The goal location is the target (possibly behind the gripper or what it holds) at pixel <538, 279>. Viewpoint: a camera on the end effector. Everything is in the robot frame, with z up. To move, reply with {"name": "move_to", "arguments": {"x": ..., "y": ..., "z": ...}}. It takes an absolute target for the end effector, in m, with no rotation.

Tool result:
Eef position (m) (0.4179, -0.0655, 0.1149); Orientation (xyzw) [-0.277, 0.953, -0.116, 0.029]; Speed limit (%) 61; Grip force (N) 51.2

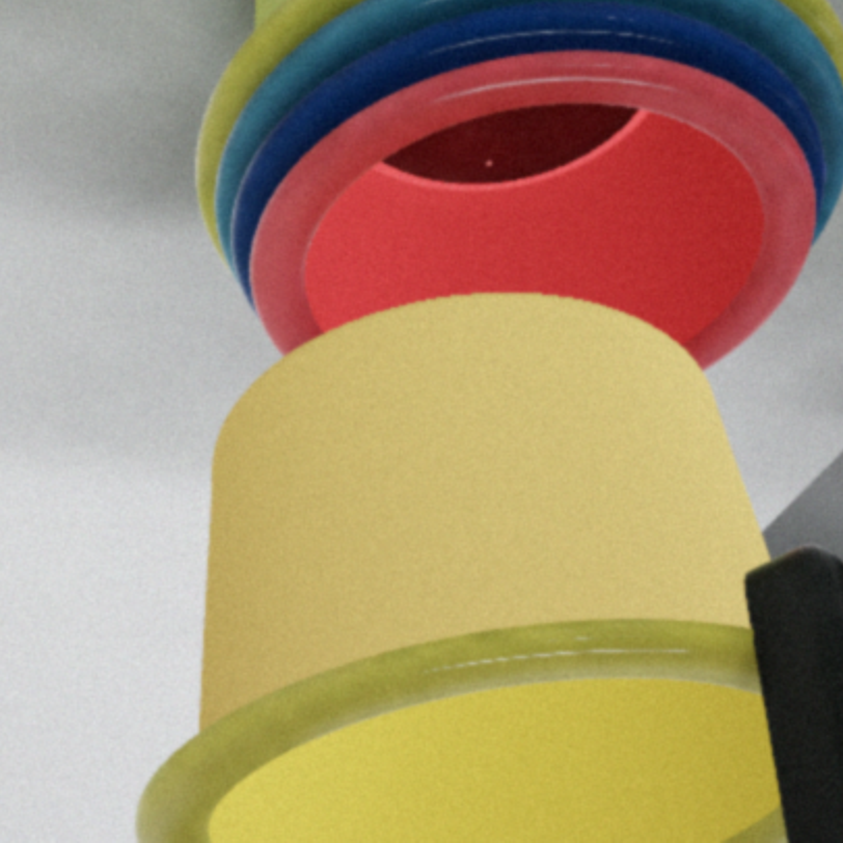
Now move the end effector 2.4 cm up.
{"name": "move_to", "arguments": {"x": 0.4179, "y": -0.0655, "z": 0.1389}}
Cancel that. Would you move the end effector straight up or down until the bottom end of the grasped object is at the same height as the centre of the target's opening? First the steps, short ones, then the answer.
Now at (0.4179, -0.0655, 0.1149)
Move by (0.0000, 0.0000, -0.0231)
x: 0.4179 + 0.0000 = 0.4179
y: -0.0655 + 0.0000 = -0.0655
z: 0.1149 - 0.0231 = 0.0918
Answer: {"name": "move_to", "arguments": {"x": 0.4179, "y": -0.0655, "z": 0.0918}}
